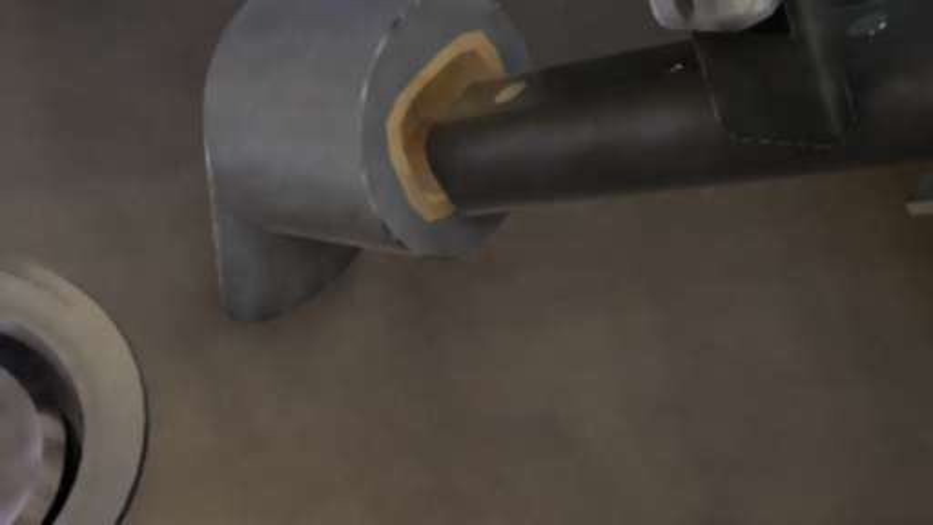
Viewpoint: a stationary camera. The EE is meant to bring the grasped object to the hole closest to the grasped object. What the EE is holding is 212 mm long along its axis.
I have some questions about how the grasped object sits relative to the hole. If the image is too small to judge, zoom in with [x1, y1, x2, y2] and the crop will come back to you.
[390, 0, 850, 460]
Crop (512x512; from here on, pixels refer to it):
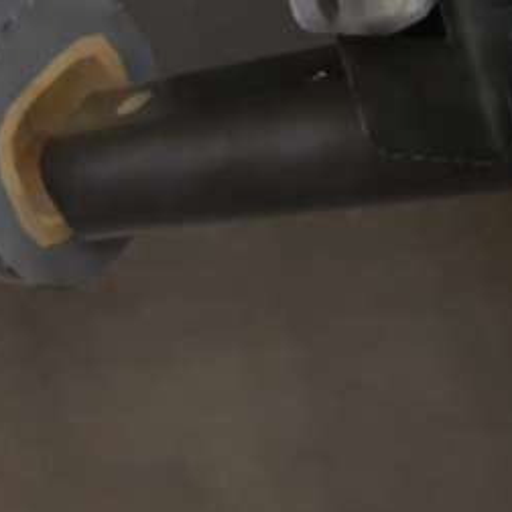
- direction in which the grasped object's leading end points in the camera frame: [-0.66, 0.06, 0.75]
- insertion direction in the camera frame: [-0.76, -0.13, 0.64]
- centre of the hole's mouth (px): [71, 139]

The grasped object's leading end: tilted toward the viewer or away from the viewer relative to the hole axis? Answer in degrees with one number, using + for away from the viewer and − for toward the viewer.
+9
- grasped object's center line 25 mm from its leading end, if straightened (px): [208, 178]
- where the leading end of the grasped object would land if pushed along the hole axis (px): [74, 161]

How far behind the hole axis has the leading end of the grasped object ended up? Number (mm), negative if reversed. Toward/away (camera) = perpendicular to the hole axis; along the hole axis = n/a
+1.6

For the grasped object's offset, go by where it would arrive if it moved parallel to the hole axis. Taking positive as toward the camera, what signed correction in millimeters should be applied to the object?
+1.6 mm
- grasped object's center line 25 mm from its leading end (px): [194, 147]

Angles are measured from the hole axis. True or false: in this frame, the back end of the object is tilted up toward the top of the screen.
True
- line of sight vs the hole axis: 50 degrees
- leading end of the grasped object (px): [94, 164]
